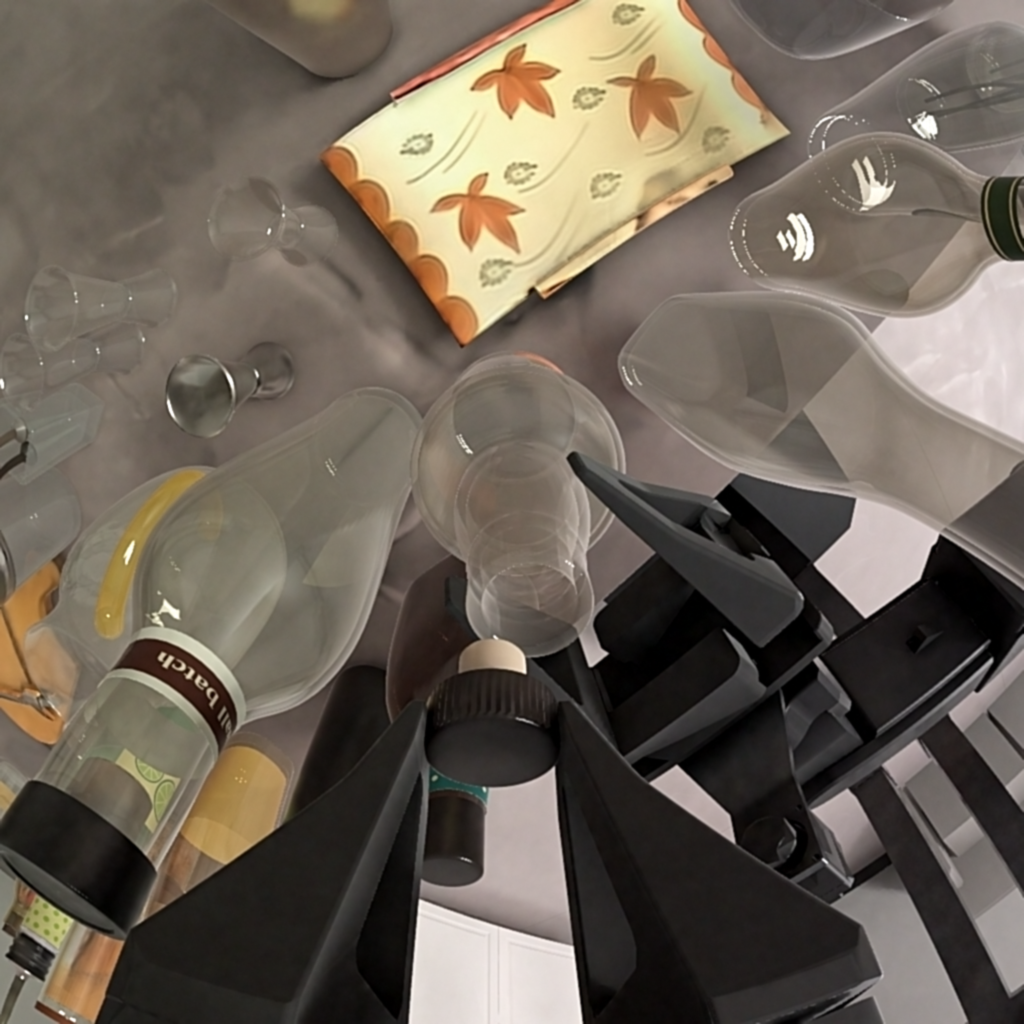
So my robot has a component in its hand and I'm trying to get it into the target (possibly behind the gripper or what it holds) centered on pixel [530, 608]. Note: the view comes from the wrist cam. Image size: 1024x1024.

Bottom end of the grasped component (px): [492, 659]
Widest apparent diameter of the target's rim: 99 px
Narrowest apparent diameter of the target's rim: 82 px
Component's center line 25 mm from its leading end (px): [492, 747]
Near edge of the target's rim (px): [529, 564]
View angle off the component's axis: 47.2°
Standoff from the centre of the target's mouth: 4.8 mm
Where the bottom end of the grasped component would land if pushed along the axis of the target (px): [492, 647]
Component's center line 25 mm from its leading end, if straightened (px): [490, 736]
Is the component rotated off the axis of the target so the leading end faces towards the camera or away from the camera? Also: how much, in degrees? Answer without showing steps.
Towards, 8.5°
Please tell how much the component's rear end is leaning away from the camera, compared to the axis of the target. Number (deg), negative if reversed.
+8.5
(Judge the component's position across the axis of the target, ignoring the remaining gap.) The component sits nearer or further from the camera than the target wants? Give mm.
Further, 11.1 mm.
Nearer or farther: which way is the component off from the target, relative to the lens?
Farther
